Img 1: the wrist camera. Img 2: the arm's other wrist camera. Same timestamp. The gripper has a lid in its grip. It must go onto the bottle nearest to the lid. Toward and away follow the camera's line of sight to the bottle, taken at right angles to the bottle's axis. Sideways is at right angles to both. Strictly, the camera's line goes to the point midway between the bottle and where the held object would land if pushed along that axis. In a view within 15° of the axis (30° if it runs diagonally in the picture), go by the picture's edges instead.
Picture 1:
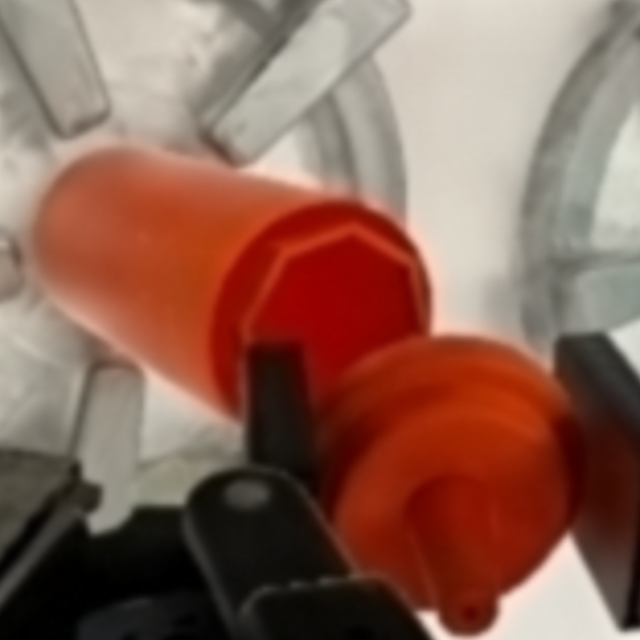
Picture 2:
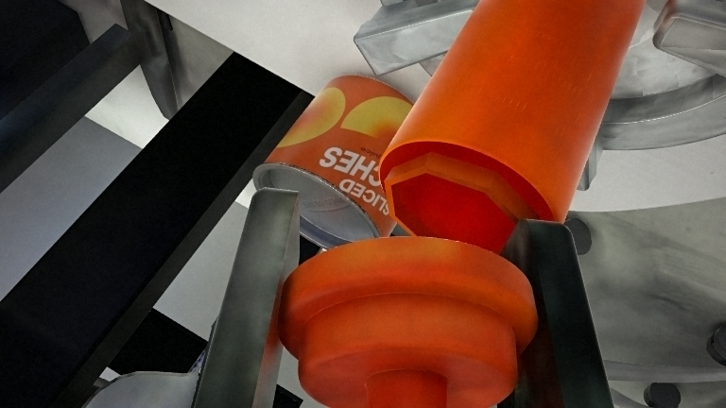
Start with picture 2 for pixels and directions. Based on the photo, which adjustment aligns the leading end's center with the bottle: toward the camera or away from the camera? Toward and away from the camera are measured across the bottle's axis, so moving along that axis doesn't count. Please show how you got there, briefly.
Picture 2: leading end at (404, 304), bottle at (453, 223)
Picture 1: leading end at (437, 464), bottle at (340, 333)
Let g be the gap along the axis, d the offset away from picture 2's camera, and s the offset to the right in picture 2
s ≈ -0.8 mm
In picture 2 it looks 13.5 mm out along the axis: 0.87 g + 0.5 d = 13.5
In picture 1 it looks 10.4 mm across the axis (down is positive): -0.9 d + 0.43 s = 10.4
Solving: g = 22.4 mm, d = -11.9 mm
Final answer: Away

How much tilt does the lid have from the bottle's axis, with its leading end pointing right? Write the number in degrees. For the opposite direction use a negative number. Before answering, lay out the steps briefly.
Leading end at (404, 304)
10 mm back along its center line: (404, 373)
If it were straight, that would be at (371, 367)
The difference has a component of 32.2 px right
At about 7.69 px/mm, that's 32.2 / 7.69 = 4.2 mm
Its tail end leans asin(4.2 / 10) = 25° that way, so its leading end points left
Final answer: -25

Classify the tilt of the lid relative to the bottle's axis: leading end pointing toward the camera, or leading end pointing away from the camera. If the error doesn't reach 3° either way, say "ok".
Away
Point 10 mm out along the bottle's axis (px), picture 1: (379, 349)
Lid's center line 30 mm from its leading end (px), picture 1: (479, 604)
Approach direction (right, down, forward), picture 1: [-0.38, -0.08, 0.92]
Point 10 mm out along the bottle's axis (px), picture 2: (430, 267)
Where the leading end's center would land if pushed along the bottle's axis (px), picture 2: (465, 188)
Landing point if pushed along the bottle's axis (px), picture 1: (344, 417)
